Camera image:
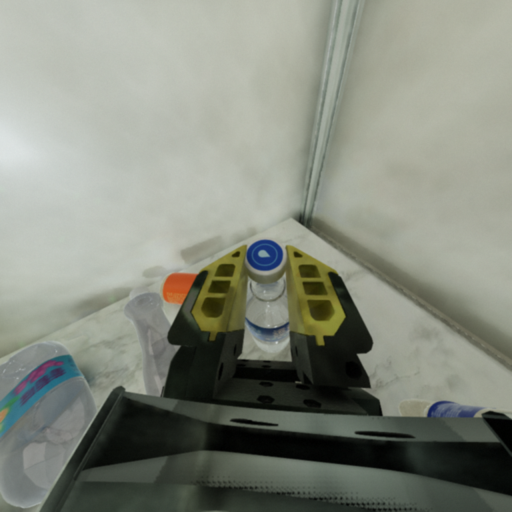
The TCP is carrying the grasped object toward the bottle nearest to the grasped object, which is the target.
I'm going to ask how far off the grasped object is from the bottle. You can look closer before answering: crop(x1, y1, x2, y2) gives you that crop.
crop(220, 210, 320, 310)
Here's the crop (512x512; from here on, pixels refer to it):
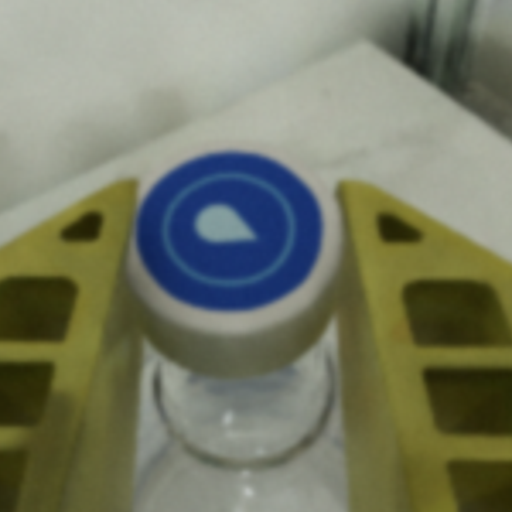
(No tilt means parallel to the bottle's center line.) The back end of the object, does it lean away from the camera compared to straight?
No
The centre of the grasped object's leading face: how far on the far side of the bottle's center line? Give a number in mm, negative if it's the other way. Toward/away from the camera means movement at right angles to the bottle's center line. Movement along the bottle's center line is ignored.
2.7
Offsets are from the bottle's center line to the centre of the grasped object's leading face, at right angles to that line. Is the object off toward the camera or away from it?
away
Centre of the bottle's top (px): [239, 333]
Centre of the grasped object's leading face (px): [232, 280]
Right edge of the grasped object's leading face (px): [337, 272]
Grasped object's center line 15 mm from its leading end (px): [228, 228]
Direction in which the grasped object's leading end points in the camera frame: [0.09, 0.51, 0.86]
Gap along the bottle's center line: 10.1 mm
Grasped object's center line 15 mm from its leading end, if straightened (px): [226, 212]
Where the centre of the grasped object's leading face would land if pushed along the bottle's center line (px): [235, 318]
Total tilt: 10°
